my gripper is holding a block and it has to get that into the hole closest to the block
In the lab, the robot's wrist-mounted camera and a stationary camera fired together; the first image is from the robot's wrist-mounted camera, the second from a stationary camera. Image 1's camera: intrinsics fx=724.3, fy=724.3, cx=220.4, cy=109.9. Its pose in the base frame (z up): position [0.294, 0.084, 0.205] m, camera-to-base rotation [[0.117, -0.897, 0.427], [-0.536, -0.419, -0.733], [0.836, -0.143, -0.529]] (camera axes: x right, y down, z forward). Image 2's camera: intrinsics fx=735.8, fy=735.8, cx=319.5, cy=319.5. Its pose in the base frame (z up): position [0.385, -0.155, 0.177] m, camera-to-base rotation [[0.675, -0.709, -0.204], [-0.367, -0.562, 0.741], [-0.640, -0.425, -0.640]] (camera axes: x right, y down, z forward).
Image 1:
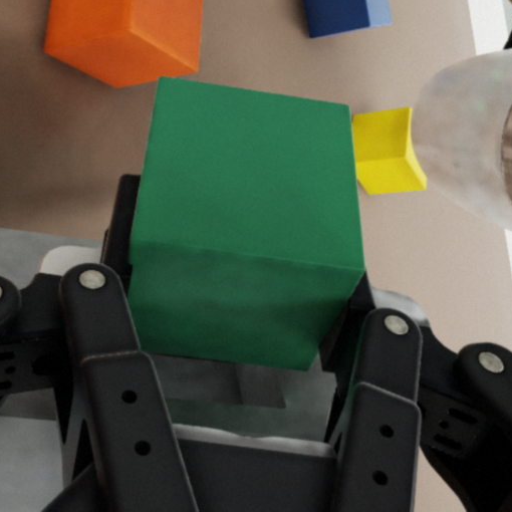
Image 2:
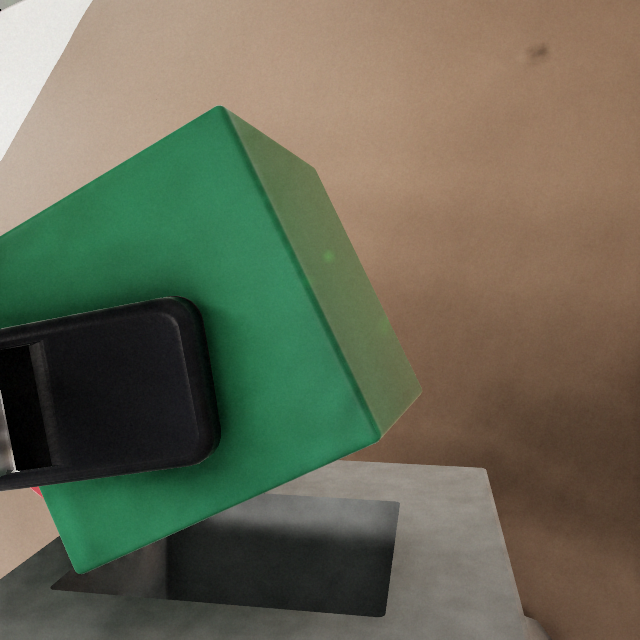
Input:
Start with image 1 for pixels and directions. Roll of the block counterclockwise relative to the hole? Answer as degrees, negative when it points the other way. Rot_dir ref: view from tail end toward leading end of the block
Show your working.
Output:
Across its leading end, its midline runs from (131, 264) to (306, 288)
Matched to the hole, that would run from (130, 271) to (306, 281)
So it's rolled about 5° clockwise
Answer: -5
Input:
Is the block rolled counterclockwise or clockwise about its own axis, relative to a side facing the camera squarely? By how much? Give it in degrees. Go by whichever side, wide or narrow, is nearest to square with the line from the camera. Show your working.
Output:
Across its leading end, its midline runs from (131, 264) to (306, 288)
Square to the camera, that would run from (135, 249) to (305, 303)
So it's rolled about 11° counterclockwise
Answer: 11 degrees counterclockwise
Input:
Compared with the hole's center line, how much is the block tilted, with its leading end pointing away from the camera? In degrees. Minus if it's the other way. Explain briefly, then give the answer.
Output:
If it were straight, the block would be seen about 60° from end-on
It's seen about 32° from end-on
Its tail end leans 60 - 32 = 28° towards the camera, so its leading end points away from the camera
Answer: 28
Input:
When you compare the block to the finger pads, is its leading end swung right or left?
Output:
right
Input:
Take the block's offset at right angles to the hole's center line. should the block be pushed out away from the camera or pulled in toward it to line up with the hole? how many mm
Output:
pulled in toward the camera, 7.9 mm
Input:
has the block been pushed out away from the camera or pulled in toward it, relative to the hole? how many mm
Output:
pushed out away from the camera, 7.9 mm
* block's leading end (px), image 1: (219, 276)
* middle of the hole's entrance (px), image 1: (177, 333)
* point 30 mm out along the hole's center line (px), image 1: (200, 234)
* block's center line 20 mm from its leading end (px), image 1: (232, 234)
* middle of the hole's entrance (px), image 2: (252, 538)
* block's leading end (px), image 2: (275, 471)
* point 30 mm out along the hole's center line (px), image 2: (253, 371)
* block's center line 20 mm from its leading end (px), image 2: (224, 361)
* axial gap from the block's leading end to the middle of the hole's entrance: 15.0 mm
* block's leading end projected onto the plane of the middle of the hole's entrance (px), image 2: (274, 561)
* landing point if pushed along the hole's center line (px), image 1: (208, 323)
